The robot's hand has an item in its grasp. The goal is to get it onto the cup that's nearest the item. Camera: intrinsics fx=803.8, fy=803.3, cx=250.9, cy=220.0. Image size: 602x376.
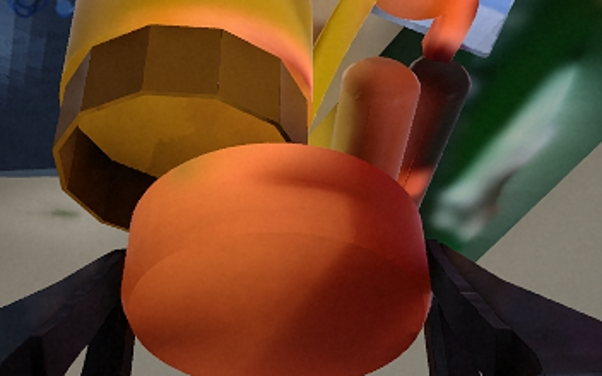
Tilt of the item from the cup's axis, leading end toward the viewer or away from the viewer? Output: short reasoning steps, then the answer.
Leading end at (275, 240)
20 mm back along its center line: (275, 310)
If it were straight, that would be at (274, 314)
The difference has a component of 3.8 px toward the viewer
At about 2.03 px/mm, that's 3.8 / 2.03 = 1.9 mm
Its back end leans asin(1.9 / 20) = 5° that way, so its leading end points away from the viewer
Final answer: away
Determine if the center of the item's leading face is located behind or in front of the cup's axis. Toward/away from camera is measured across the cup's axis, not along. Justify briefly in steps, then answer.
Leading end at (275, 240), cup at (181, 177)
Gap along the axis ≈ 15.2 mm
Pushed straight on, it lands at (276, 190)
Its miss has a component of 7.3 px away from the viewer
Scale that way ≈ 2.34 px/mm
Offset = 7.3 / 2.34 = 3.1 mm
Final answer: behind
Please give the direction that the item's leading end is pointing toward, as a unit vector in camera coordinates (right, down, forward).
[0.02, -0.78, 0.63]
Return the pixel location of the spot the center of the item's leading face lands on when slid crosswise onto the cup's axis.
(176, 228)
